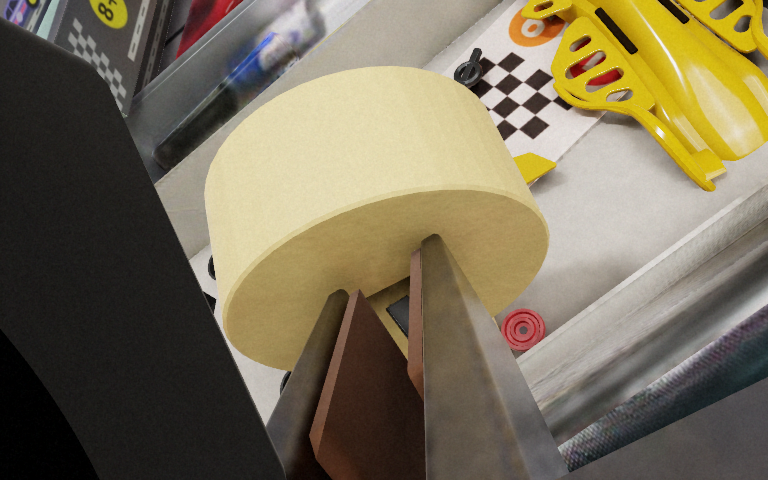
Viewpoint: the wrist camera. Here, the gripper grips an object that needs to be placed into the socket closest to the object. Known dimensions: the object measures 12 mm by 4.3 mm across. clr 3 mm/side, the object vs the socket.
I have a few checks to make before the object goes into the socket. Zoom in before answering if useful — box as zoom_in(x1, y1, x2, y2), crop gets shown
zoom_in(310, 190, 510, 390)
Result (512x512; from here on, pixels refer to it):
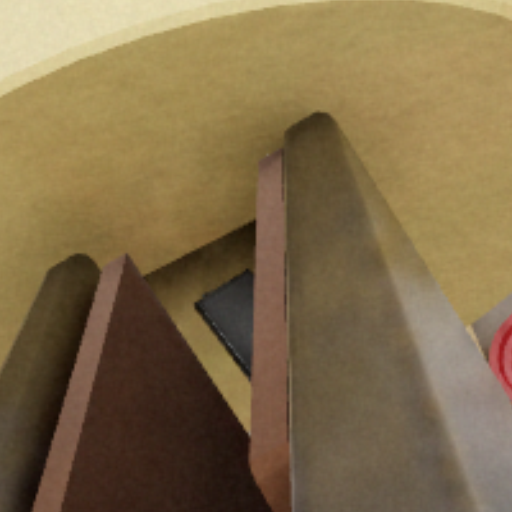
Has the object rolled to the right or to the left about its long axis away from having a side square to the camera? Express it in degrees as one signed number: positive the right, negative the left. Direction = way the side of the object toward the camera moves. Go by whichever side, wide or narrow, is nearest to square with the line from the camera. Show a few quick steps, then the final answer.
Across its leading end, its midline runs from (188, 300) to (328, 243)
Square to the camera, that would run from (189, 304) to (328, 238)
So it's rolled about 11° to the right
So: 11
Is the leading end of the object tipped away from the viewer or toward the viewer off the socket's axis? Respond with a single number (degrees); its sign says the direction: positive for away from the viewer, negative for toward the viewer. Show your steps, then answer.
If it were straight, the object would be seen about 63° from end-on
It's seen about 72° from end-on
Its tail end leans 72 - 63 = 9° away from the viewer, so its leading end points toward the viewer
So: -9
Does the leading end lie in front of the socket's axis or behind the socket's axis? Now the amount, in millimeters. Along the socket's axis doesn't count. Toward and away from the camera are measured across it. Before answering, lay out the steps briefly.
Leading end at (259, 271), socket at (212, 276)
Gap along the axis ≈ 3.1 mm
Pushed straight in, it lands at (247, 238)
Its miss has a component of 24.8 px toward the viewer
Scale that way ≈ 5.88 px/mm
Offset = 24.8 / 5.88 = 4.2 mm
So: 4.2 mm in front
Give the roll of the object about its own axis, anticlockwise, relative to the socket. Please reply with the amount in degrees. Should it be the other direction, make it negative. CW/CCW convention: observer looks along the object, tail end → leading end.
-25
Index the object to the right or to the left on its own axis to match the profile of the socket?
Left
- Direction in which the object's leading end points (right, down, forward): [-0.39, -0.82, 0.41]
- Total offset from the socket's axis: 5.6 mm
